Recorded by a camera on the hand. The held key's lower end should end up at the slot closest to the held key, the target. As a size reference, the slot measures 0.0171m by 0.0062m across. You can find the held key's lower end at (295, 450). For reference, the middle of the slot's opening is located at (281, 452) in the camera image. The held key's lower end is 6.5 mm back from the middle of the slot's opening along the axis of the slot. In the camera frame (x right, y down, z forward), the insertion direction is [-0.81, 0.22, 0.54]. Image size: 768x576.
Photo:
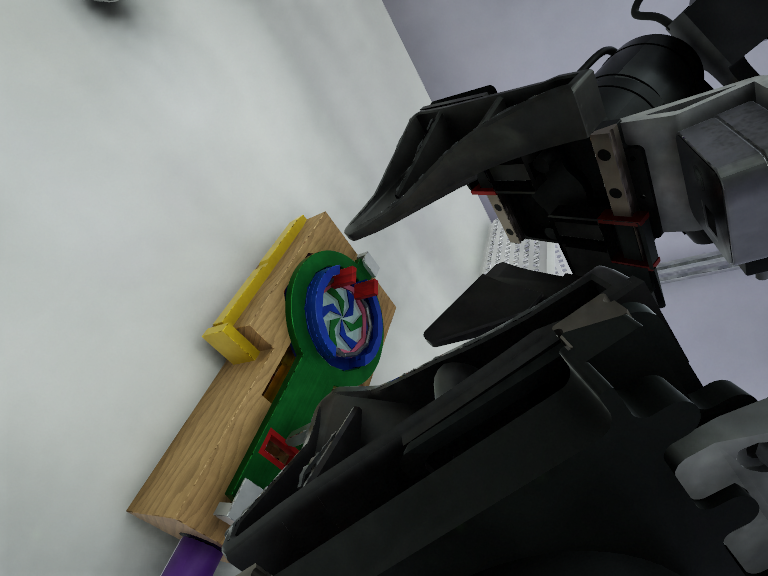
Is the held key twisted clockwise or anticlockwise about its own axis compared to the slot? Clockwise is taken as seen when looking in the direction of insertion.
Clockwise
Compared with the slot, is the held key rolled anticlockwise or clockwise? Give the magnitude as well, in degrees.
Clockwise, 16°
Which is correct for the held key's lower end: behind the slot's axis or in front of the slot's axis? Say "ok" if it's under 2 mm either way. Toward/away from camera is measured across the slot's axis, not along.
Behind
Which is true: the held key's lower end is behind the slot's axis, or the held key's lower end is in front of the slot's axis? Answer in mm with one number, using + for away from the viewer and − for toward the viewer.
2.4
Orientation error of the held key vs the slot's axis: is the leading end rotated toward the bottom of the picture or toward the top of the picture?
Down
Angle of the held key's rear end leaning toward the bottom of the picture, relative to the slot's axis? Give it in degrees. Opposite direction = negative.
-15
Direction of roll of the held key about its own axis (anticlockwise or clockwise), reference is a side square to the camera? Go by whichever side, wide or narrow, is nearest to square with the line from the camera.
Anticlockwise
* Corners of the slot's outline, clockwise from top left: (272, 436), (296, 455), (290, 468), (265, 449)
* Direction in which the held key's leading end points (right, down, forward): [-0.75, 0.48, 0.46]
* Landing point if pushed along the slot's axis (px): (285, 450)
